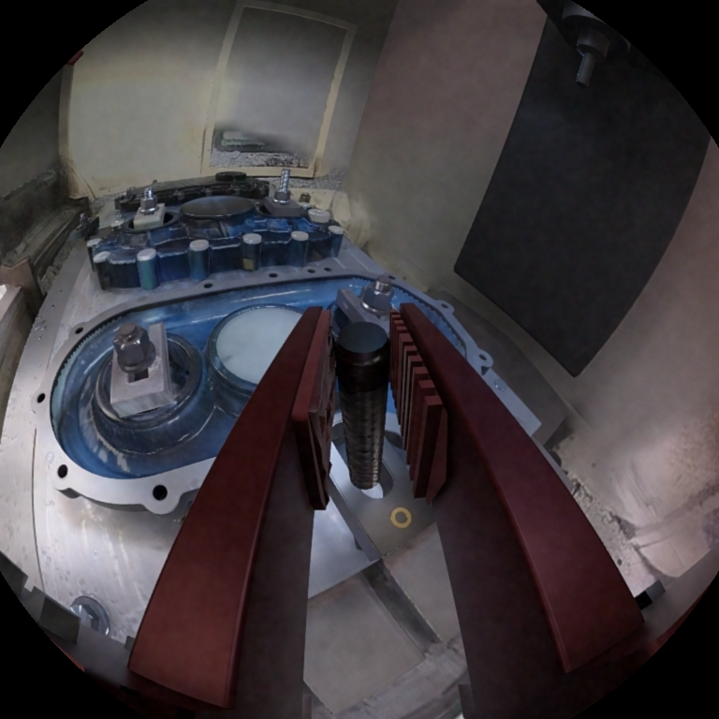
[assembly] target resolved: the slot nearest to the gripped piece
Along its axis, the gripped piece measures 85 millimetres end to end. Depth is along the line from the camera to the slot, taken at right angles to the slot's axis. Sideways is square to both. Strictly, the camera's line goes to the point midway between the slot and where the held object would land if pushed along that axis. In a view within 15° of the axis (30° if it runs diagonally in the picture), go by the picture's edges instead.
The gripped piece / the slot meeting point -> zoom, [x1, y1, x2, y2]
[240, 370, 500, 630]
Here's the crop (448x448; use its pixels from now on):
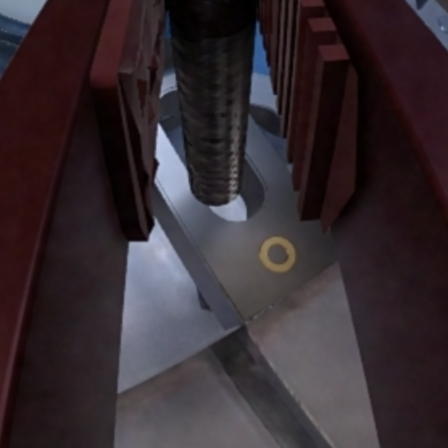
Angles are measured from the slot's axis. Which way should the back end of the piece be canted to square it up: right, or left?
It should be canted right.
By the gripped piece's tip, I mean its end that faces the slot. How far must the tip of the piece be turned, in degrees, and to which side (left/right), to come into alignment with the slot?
13 degrees, left
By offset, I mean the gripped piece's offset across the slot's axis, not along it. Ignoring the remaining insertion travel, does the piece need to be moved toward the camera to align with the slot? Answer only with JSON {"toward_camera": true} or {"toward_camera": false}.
{"toward_camera": false}
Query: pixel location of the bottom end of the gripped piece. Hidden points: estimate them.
[215, 182]
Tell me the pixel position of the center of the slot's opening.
[210, 152]
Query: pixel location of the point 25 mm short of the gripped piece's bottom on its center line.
[215, 141]
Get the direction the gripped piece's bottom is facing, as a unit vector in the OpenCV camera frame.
[0.02, 0.73, 0.69]
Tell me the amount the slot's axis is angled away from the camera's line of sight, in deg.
30
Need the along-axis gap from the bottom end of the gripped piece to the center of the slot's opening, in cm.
0.8
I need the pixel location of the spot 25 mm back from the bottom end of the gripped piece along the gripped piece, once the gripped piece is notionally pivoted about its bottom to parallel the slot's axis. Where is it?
[241, 142]
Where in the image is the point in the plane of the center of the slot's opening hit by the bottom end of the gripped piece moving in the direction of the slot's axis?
[209, 192]
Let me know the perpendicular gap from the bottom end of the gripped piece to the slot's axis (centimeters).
1.3
